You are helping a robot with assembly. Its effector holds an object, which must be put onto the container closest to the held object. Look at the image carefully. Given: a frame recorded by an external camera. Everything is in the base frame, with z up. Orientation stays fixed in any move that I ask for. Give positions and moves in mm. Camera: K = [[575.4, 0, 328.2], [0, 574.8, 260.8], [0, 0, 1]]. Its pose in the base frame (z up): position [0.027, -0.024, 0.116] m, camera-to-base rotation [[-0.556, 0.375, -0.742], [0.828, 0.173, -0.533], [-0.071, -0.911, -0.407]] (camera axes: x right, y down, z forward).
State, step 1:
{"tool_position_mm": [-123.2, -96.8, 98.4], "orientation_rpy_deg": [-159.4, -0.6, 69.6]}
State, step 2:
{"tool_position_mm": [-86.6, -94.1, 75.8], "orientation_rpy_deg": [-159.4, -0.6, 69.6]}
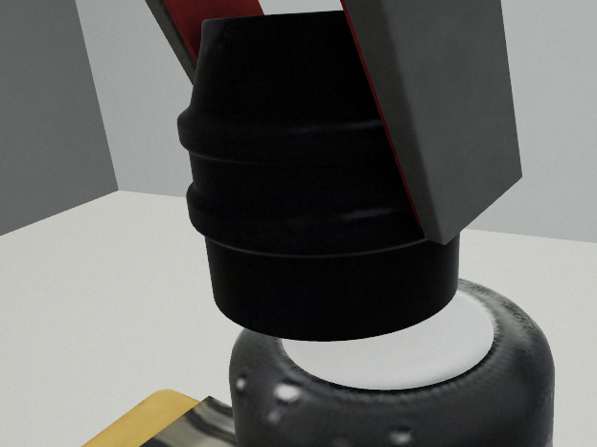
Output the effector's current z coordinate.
75.8 mm
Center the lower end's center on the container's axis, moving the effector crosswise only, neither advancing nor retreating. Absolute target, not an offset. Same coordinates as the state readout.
[-87.2, -81.0, 75.8]
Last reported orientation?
[-159.4, -0.6, 69.6]
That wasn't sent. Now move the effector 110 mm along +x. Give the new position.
[23.4, -94.1, 75.8]
